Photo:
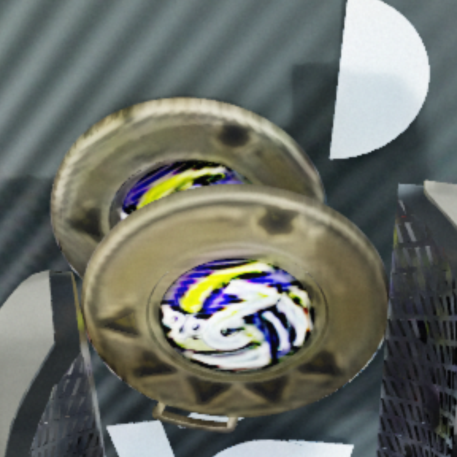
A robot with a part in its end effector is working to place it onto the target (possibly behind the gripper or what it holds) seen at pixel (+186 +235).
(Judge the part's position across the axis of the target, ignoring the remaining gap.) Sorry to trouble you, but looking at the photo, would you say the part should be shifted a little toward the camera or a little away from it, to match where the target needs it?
away

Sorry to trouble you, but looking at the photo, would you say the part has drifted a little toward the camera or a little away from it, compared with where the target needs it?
toward

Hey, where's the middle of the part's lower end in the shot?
[233, 317]

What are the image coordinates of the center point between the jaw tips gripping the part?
[236, 285]

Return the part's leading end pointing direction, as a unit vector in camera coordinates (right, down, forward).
[-0.05, -0.78, 0.63]

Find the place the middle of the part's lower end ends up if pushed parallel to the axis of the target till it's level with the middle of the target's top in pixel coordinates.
[232, 218]
